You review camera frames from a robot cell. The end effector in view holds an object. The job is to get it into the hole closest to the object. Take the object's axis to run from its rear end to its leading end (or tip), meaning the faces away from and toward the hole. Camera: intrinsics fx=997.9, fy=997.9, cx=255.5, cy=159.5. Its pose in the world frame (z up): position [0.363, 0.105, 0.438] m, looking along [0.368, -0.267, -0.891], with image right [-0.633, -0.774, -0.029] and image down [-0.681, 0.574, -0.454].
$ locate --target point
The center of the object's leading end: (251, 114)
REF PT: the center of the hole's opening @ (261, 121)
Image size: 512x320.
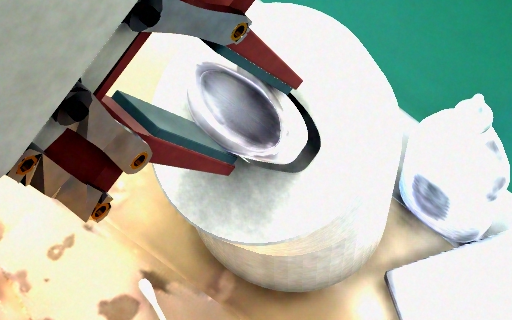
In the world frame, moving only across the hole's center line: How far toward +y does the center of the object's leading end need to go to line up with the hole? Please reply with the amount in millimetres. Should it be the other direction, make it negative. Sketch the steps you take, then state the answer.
Move to the right ≈ 1.7 mm, along [-0.67, -0.69, 0.28]
Move toward the bottom of the picture ≈ 1.1 mm, along [-0.74, 0.62, -0.25]
y: 1.7 × -0.69 + 1.1 × 0.62 = -0.5 mm
So: -0.5

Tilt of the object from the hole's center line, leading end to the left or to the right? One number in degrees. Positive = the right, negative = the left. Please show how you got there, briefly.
Leading end at (251, 114)
10 mm back along its center line: (240, 108)
If it were straight, that would be at (242, 107)
The difference has a component of 2.2 px to the left
At about 2.77 px/mm, that's 2.2 / 2.77 = 0.8 mm
Its rear end leans asin(0.8 / 10) = 5° that way, so its leading end points to the right
So: +5

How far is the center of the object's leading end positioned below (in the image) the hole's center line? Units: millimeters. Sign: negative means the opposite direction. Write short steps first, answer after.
Leading end at (251, 114), hole at (261, 121)
Gap along the axis ≈ 5.7 mm
Pushed straight in, it lands at (256, 118)
Its miss has a component of 3.1 px toward the top of the picture
Scale that way ≈ 2.72 px/mm
Offset = 3.1 / 2.72 = 1.1 mm
So: -1.1

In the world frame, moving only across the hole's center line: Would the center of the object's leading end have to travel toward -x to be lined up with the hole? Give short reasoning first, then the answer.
Move to the right ≈ 1.7 mm, along [-0.67, -0.69, 0.28]
Move toward the bottom of the picture ≈ 1.1 mm, along [-0.74, 0.62, -0.25]
x: 1.7 × -0.67 + 1.1 × -0.74 = -2.0 mm
So: Yes

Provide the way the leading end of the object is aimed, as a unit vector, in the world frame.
[-0.03, -0.45, -0.89]

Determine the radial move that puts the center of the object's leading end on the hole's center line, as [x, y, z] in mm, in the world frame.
[-2.0, -0.5, 0.2]

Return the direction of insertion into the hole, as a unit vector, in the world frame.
[0.00, -0.38, -0.93]

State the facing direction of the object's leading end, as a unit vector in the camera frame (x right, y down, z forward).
[0.39, 0.16, 0.90]
